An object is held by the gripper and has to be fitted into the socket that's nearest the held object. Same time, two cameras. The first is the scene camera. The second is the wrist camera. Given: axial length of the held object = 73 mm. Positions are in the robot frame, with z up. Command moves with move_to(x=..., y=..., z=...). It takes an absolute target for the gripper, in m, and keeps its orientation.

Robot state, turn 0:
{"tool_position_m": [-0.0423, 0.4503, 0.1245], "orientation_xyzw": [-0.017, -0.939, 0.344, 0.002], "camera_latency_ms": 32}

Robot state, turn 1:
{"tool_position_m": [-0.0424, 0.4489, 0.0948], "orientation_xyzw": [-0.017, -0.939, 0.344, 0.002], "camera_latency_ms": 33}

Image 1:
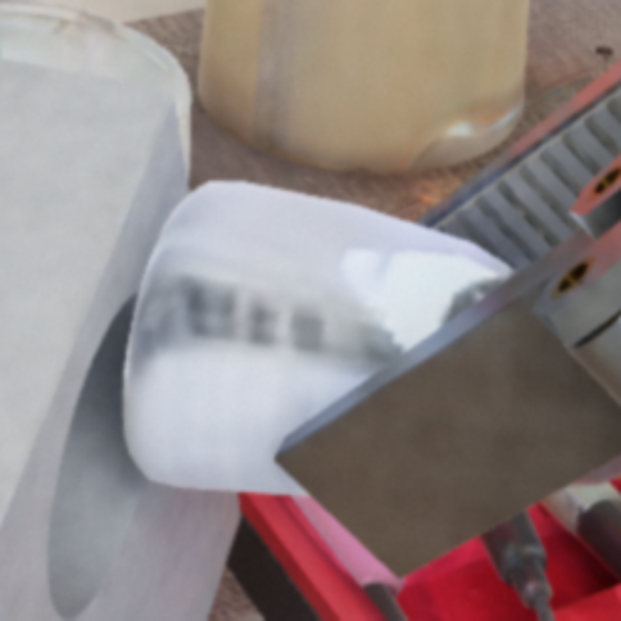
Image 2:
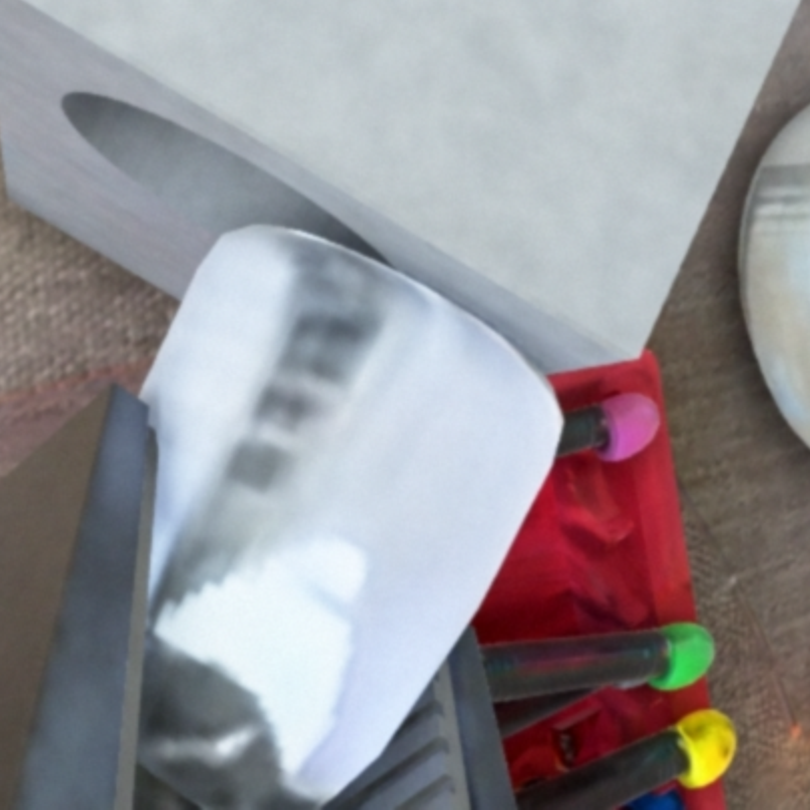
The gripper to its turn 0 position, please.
move_to(x=-0.0423, y=0.4503, z=0.1245)
